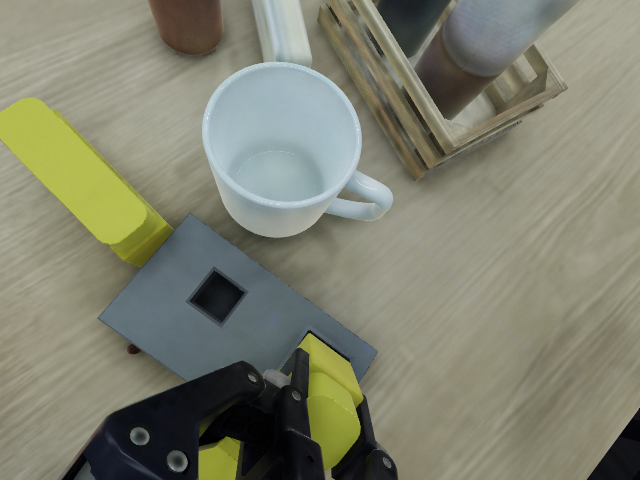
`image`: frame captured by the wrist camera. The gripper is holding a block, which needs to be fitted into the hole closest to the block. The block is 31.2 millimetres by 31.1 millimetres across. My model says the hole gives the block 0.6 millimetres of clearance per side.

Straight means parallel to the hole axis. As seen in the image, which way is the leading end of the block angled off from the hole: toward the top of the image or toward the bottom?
top
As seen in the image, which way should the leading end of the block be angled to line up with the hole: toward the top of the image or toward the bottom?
bottom
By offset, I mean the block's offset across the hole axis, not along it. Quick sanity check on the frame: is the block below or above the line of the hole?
Above
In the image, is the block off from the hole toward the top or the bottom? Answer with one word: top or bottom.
top
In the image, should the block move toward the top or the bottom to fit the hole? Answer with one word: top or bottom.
bottom
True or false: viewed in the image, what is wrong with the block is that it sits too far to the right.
False
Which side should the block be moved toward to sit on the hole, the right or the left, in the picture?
right
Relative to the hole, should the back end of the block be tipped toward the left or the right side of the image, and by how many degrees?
Toward the right side, 6 degrees
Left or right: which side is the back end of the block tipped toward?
Left
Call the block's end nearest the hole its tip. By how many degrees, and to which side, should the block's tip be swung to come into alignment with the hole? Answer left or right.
6 degrees, left
